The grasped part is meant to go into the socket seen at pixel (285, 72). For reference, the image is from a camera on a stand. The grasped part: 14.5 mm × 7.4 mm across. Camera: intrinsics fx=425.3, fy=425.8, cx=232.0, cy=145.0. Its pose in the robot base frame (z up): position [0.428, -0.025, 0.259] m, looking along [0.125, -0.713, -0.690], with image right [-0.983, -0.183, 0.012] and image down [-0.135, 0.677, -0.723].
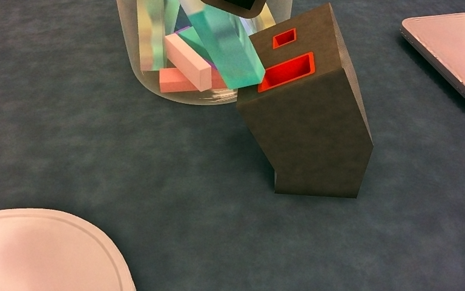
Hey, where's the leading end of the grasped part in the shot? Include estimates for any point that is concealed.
[247, 81]
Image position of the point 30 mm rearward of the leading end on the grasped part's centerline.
[212, 14]
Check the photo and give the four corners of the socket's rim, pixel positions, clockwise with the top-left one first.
[262, 71], [308, 54], [310, 72], [261, 90]
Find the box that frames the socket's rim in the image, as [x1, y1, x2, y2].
[261, 54, 310, 90]
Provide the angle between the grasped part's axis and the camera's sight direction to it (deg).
61.0°
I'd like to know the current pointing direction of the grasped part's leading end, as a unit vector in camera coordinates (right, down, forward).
[0.43, 0.69, 0.58]
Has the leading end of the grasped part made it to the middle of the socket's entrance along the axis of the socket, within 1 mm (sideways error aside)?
no
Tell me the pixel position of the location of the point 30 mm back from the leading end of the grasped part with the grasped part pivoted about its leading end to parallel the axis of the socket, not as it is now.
[210, 15]
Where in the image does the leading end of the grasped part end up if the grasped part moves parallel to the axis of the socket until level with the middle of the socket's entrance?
[250, 86]
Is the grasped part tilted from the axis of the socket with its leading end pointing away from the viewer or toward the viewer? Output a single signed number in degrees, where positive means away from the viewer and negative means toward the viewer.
-0.6
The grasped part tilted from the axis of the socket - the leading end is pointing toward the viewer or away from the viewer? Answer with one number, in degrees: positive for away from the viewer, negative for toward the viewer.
-0.6
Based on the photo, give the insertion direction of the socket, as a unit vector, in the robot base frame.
[-0.46, -0.04, -0.89]
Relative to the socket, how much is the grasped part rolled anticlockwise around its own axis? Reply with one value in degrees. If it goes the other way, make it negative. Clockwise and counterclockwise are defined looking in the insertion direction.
-12.2
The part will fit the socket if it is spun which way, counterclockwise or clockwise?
counterclockwise
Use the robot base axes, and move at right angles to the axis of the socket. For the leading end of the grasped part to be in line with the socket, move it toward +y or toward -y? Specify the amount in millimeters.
-y, 3 mm
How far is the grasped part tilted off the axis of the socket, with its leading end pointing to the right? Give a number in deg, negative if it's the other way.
-1.5
